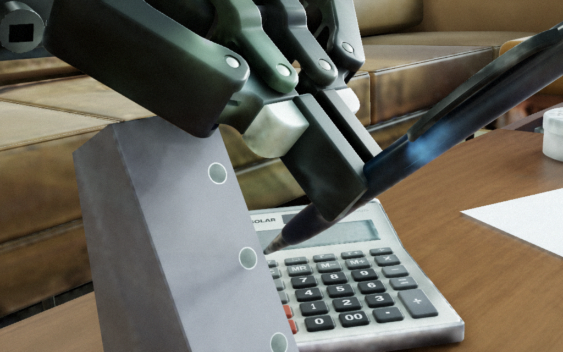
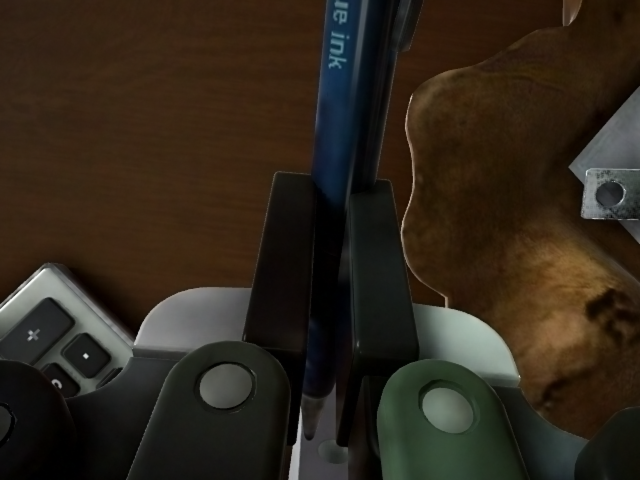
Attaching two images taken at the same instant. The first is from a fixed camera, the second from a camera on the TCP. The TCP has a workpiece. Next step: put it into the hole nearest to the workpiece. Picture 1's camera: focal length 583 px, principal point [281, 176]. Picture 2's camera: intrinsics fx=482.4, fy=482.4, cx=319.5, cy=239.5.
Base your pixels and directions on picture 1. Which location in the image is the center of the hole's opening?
[248, 258]
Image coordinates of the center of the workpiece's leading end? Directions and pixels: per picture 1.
[264, 253]
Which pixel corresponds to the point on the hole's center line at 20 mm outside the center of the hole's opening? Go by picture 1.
[281, 249]
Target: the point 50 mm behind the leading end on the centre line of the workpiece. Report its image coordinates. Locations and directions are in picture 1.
[345, 196]
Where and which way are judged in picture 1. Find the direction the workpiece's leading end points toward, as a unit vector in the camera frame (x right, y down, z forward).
[-0.55, 0.46, 0.70]
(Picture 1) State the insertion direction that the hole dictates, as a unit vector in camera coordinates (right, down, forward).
[-0.63, 0.26, 0.73]
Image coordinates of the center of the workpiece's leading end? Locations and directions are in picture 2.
[308, 438]
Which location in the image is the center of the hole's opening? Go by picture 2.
[334, 451]
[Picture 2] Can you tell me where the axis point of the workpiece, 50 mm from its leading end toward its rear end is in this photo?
[332, 256]
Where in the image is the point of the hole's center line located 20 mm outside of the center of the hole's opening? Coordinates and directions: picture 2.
[345, 377]
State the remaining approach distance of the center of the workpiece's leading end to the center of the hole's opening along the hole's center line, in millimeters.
2.5 mm
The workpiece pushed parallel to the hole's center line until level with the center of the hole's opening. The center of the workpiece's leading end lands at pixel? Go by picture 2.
[307, 447]
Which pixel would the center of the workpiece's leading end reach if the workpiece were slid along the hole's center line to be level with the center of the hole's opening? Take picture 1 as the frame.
[260, 254]
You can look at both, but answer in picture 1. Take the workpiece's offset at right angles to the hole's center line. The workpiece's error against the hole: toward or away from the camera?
Away
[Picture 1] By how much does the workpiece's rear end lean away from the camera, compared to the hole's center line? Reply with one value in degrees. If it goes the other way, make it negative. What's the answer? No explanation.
-1
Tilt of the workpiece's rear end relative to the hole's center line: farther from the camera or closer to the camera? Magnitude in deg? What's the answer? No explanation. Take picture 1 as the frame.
Closer, 1 degree
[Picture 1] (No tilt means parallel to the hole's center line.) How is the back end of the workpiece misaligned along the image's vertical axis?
Tilted up
